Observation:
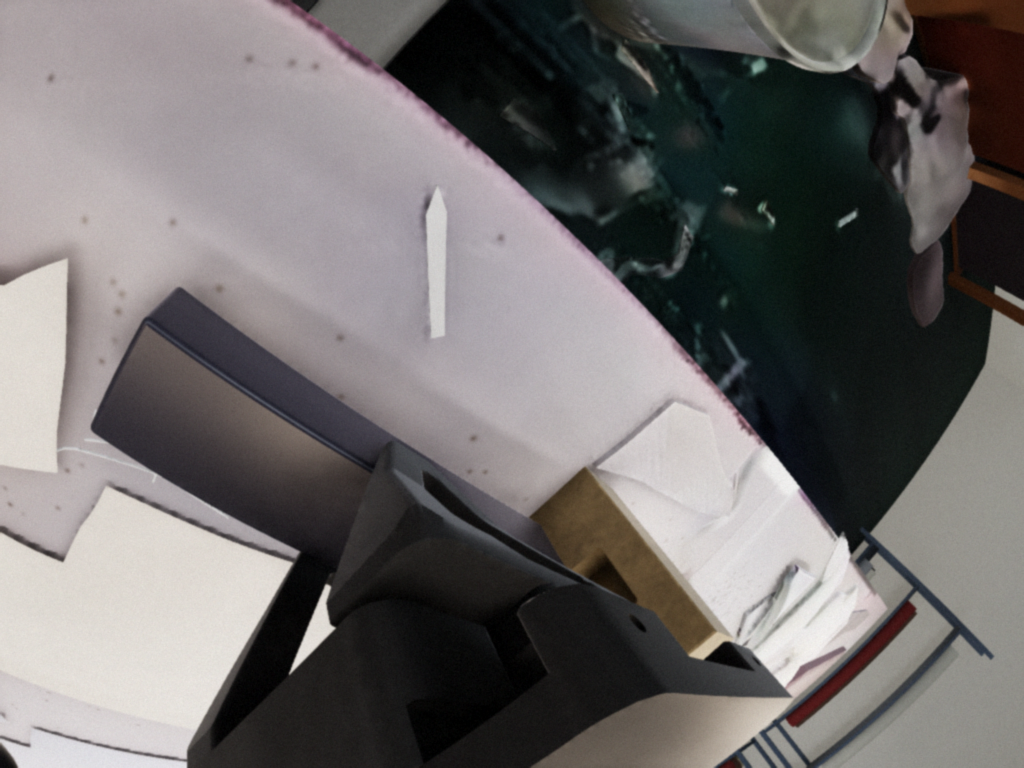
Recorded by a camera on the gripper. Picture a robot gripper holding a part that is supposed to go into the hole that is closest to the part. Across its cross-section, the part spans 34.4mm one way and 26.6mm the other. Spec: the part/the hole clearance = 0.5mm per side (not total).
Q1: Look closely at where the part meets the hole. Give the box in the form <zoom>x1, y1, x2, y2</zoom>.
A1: <zoom>210, 208, 770, 768</zoom>
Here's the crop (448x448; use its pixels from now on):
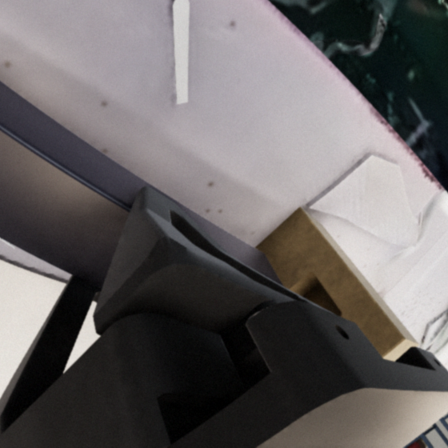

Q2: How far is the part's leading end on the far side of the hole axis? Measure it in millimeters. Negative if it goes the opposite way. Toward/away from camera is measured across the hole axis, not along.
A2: 19.4

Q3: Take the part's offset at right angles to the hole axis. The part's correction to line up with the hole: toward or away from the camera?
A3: Toward

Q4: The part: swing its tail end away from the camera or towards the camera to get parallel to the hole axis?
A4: towards

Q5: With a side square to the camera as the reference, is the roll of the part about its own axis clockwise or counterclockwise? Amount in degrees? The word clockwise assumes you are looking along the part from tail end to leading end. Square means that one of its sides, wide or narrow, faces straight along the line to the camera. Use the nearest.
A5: clockwise, 31°

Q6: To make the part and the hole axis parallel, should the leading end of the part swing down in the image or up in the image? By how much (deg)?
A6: up, 1°

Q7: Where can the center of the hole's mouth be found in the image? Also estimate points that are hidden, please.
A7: (297, 316)

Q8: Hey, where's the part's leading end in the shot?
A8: (249, 295)

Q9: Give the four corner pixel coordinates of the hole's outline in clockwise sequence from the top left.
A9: (256, 316), (311, 270), (343, 314), (281, 362)

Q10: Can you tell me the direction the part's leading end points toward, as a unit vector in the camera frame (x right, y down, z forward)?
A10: [0.65, 0.54, 0.53]

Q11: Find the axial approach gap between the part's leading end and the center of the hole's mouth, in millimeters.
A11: 13.4 mm

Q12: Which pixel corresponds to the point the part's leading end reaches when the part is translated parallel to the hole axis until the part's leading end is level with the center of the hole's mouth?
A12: (265, 302)

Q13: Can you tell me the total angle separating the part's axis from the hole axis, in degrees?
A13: 6°
